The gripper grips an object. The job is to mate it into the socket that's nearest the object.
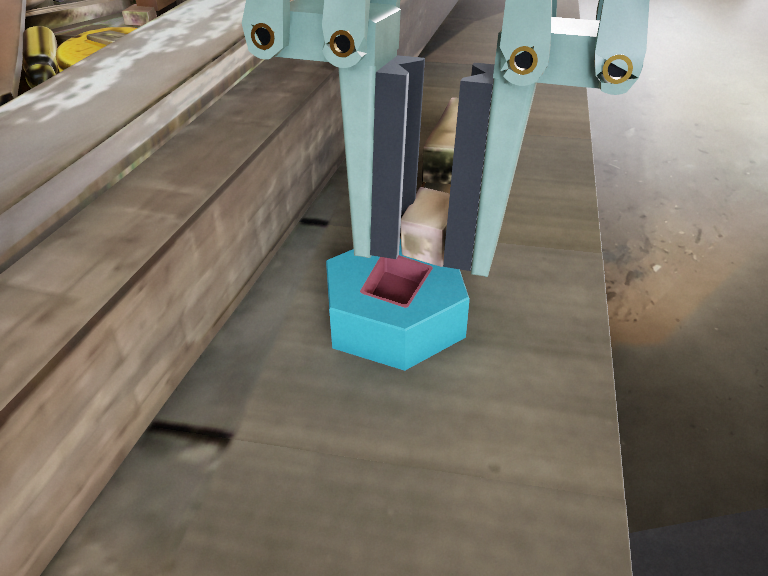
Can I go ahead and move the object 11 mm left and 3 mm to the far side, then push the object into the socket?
Yes. It's already straight, so go ahead.
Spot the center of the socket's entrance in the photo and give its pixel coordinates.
(395, 277)
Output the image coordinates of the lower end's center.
(431, 242)
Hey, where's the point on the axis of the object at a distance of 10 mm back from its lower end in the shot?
(432, 214)
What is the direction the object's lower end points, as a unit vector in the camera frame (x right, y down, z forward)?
[0.01, 0.76, 0.65]
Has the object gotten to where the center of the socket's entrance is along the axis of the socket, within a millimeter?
no
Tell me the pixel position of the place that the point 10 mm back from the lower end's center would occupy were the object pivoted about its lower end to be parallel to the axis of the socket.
(432, 213)
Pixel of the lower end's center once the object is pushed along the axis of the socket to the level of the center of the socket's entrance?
(429, 284)
